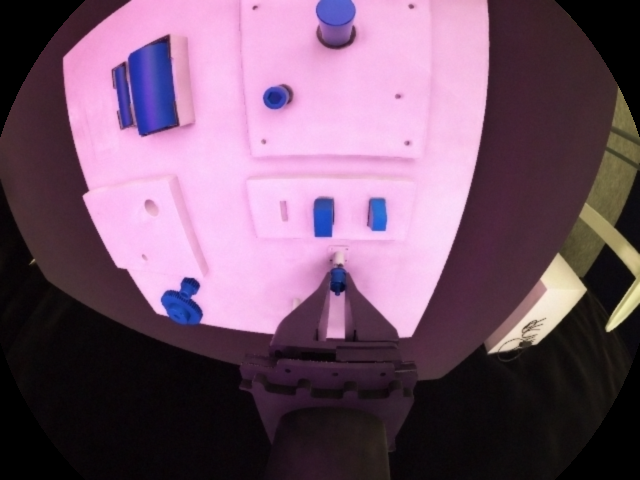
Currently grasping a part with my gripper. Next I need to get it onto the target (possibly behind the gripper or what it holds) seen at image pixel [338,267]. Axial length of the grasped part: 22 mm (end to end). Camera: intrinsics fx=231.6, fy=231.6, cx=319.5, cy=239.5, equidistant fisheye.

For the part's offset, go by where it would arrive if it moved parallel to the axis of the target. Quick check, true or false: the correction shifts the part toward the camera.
True
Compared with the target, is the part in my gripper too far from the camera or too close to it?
It's too far from the camera.
